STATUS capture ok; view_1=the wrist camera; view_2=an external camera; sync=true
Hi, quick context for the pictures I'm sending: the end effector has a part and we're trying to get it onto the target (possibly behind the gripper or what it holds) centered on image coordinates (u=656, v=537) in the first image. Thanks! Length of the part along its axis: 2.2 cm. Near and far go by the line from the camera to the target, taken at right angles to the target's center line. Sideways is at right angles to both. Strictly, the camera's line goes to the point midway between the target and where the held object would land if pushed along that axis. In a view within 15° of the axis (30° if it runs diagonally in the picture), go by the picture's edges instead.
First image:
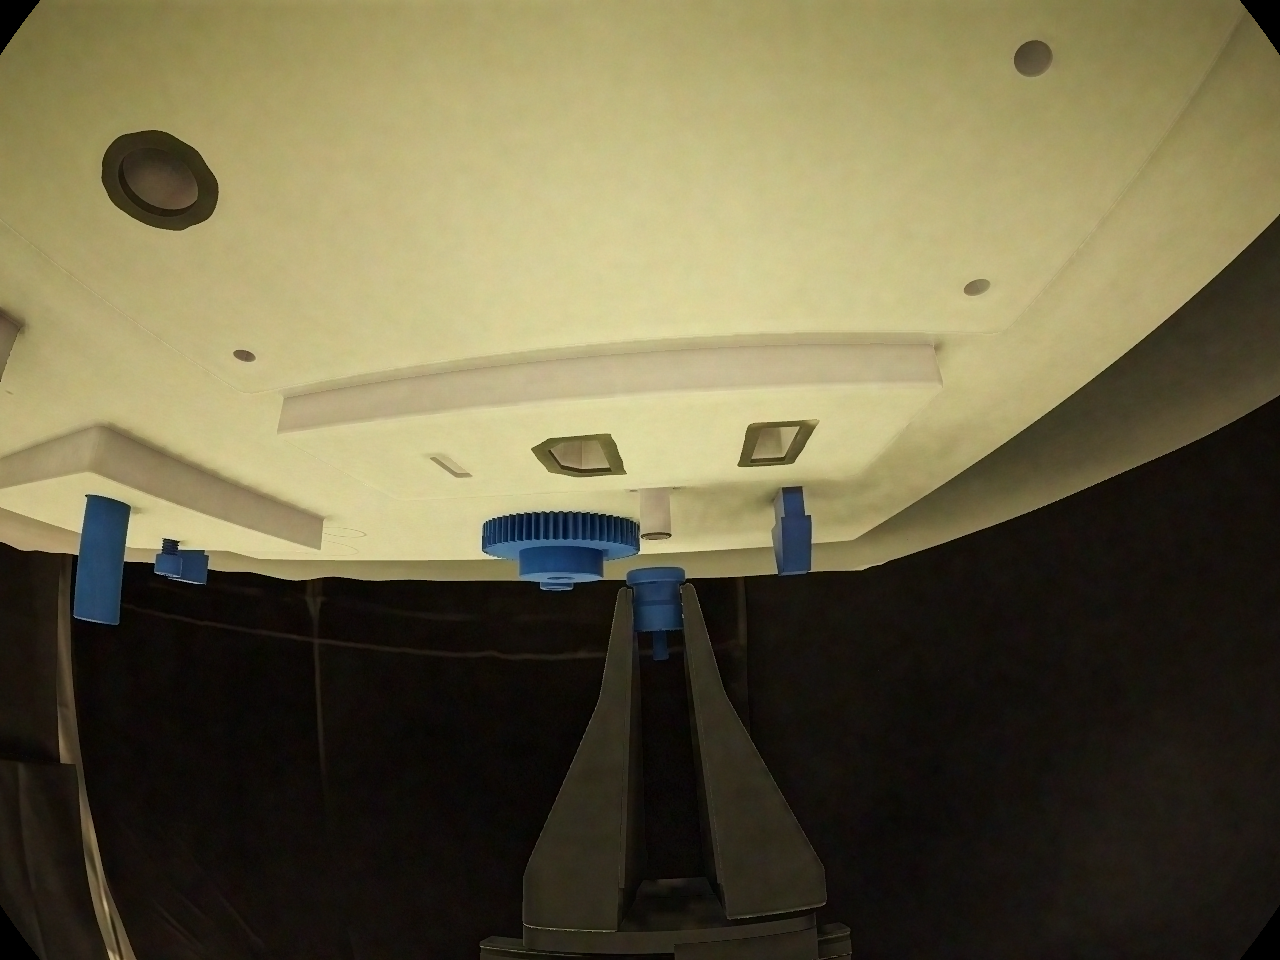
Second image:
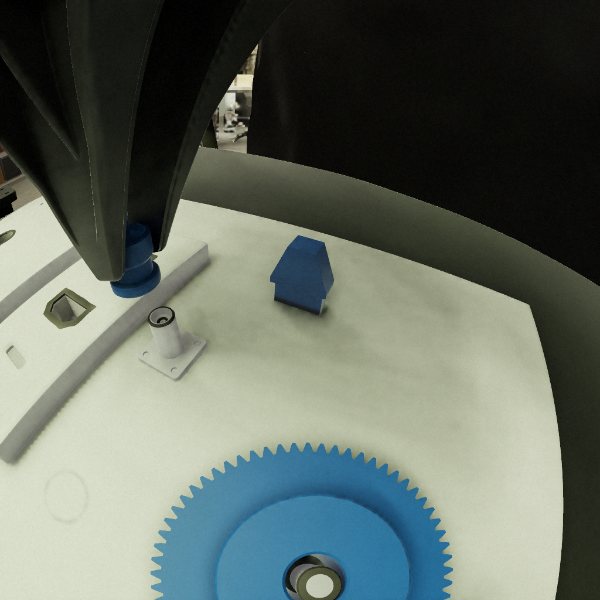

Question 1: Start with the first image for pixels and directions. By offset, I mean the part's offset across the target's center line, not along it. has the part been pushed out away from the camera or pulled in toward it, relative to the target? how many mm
pulled in toward the camera, 6.7 mm
